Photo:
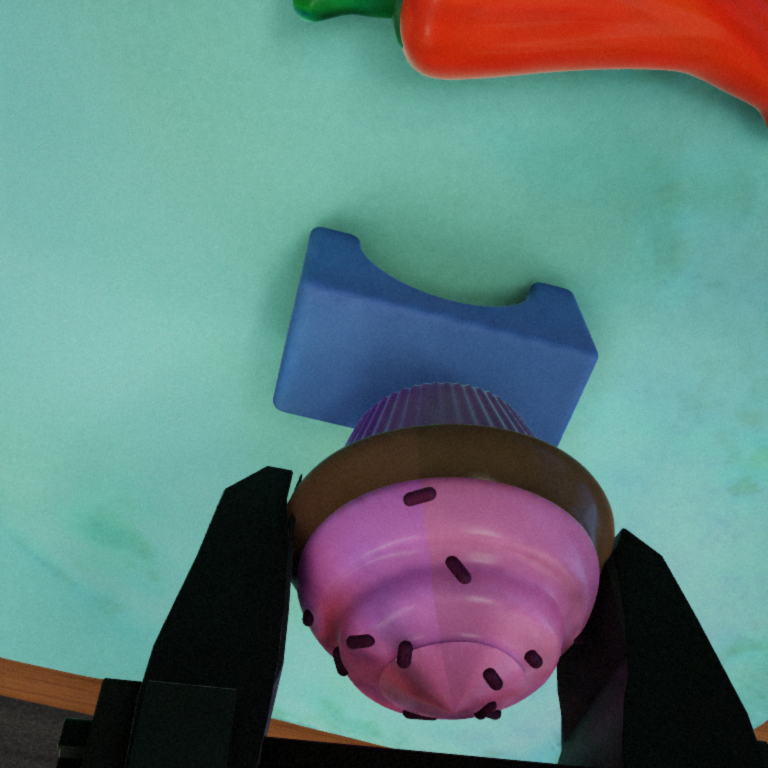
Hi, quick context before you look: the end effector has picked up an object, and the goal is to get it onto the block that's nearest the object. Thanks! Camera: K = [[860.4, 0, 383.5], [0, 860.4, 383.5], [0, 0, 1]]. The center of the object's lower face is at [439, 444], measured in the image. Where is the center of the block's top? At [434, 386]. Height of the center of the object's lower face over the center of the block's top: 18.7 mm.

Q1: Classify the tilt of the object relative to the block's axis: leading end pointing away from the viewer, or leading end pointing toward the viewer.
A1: Toward

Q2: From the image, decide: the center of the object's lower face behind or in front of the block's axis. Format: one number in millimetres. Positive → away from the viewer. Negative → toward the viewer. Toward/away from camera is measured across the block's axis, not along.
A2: 0.3

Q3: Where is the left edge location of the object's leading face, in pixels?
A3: [351, 448]

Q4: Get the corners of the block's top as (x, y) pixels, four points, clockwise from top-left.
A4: [305, 283], [602, 356], [546, 476], [274, 414]

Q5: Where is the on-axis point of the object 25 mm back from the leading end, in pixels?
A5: [445, 557]

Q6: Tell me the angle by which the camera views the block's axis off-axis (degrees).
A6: 32

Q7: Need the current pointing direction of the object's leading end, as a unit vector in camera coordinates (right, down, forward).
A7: [0.01, -0.65, 0.76]

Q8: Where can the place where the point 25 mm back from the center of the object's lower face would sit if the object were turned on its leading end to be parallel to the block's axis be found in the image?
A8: [444, 540]

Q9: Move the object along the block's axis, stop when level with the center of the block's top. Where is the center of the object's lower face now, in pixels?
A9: [436, 387]

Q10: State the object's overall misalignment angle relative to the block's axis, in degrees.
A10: 8
